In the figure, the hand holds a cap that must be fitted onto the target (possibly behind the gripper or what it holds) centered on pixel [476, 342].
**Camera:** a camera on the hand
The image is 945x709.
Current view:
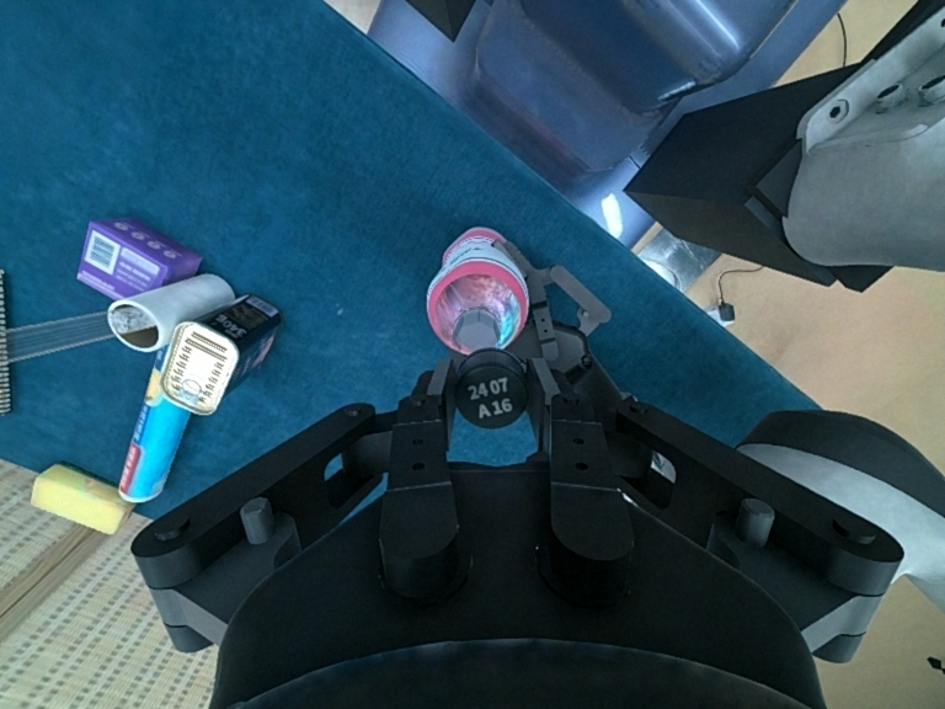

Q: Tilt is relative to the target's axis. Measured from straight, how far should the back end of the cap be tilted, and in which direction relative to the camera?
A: 7°, away from the camera
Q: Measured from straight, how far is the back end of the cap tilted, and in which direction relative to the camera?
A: 7°, toward the camera
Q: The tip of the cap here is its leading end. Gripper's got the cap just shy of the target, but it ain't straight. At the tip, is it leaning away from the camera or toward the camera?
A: Away
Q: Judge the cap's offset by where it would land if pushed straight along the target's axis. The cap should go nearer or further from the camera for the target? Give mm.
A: Nearer, 4.5 mm.
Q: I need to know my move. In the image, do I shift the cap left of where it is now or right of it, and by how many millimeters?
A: Left of it, 6.4 mm
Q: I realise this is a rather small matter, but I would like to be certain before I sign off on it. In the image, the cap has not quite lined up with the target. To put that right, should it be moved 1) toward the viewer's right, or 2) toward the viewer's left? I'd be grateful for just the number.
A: 2
